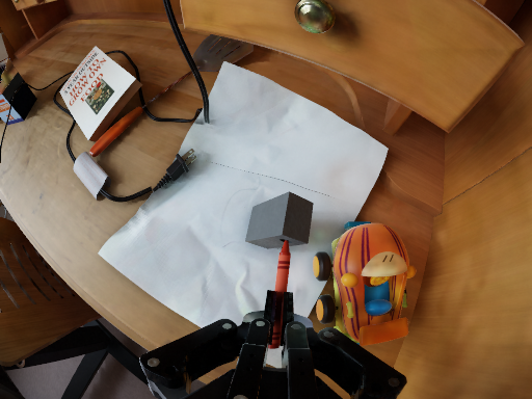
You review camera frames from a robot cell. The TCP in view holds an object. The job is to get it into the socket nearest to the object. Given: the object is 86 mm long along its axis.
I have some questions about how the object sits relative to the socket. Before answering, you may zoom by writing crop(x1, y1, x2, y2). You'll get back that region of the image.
crop(230, 200, 340, 310)
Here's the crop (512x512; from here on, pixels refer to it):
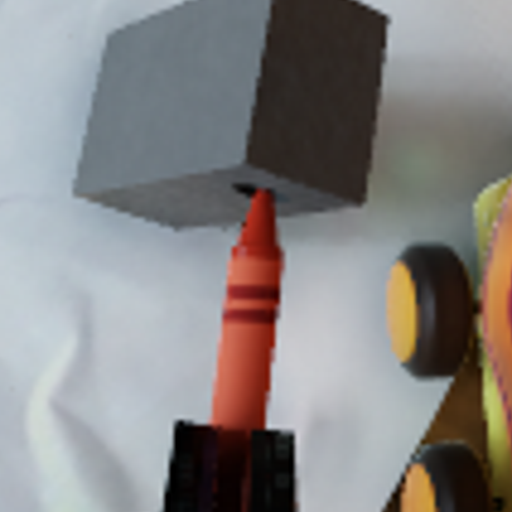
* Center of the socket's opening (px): (261,193)
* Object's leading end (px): (264,190)
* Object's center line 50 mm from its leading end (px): (231,482)
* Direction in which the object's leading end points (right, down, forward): [0.12, -0.93, 0.35]
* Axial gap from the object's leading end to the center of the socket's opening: 1.3 mm
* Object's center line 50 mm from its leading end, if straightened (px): (211,480)
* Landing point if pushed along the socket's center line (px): (265,183)

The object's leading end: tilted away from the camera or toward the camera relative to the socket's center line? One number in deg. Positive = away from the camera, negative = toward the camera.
-2

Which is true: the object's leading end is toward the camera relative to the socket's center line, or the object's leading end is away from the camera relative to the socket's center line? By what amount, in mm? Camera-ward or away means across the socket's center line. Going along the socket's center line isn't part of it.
Hard to tell from this view: somewhere between 19.0 mm toward and 3.0 mm toward. I'd look again from closer, or from another side.
